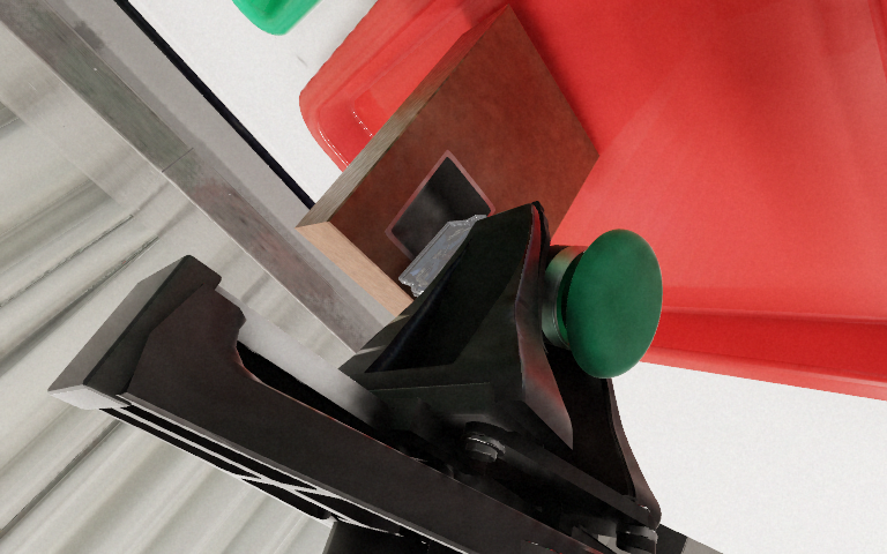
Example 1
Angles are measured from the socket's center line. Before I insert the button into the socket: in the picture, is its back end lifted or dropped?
Dropped

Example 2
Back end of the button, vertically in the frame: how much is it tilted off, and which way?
4.4°, down

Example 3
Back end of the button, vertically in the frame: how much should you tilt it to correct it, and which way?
4.4°, up

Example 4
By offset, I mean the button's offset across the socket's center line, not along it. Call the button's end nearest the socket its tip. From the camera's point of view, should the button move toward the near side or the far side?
Toward the far side.

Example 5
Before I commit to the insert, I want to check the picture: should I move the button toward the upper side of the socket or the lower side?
Move it toward the upper side in the picture.

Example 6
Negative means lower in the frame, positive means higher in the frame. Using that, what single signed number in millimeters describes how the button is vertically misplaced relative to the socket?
-21 mm

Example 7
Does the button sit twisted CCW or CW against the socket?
It sits twisted 5.3° CW.

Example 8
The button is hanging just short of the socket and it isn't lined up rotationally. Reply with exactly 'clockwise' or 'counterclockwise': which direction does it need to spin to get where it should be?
counterclockwise

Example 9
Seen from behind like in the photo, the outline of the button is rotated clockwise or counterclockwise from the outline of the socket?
clockwise

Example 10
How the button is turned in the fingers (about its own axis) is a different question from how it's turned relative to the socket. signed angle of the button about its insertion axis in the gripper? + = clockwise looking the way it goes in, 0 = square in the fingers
+6.8°

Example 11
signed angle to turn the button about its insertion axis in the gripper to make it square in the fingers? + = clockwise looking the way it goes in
-6.8°
